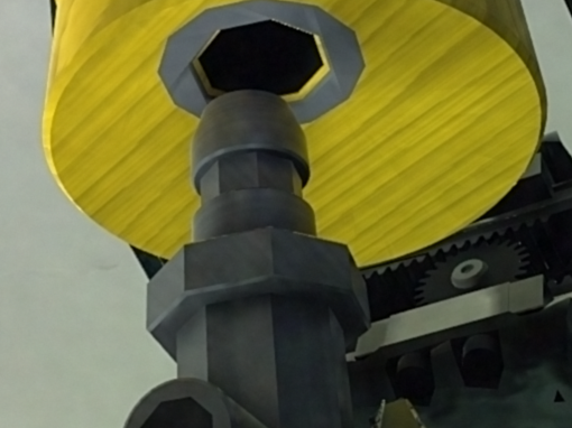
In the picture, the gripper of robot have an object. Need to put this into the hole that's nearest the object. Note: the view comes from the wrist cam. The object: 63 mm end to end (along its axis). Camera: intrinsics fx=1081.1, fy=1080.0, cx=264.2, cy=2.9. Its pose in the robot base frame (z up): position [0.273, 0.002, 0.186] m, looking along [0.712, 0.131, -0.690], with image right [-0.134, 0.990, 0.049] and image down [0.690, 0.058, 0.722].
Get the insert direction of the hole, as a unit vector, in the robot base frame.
[0.00, 0.00, -1.00]
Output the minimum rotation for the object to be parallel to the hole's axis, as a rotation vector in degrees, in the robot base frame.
[1, -2, 0]
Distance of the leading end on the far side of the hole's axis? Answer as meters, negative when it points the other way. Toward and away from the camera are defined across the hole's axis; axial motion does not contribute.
0.0000
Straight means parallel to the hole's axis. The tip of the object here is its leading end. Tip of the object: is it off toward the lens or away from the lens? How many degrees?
Toward the lens, 2°
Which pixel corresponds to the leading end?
(246, 115)
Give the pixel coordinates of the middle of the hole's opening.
(261, 68)
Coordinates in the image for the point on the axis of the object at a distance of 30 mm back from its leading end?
(264, 396)
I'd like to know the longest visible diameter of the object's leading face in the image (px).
99 px
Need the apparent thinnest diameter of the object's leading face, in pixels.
58 px
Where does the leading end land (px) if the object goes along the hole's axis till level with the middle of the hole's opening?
(244, 69)
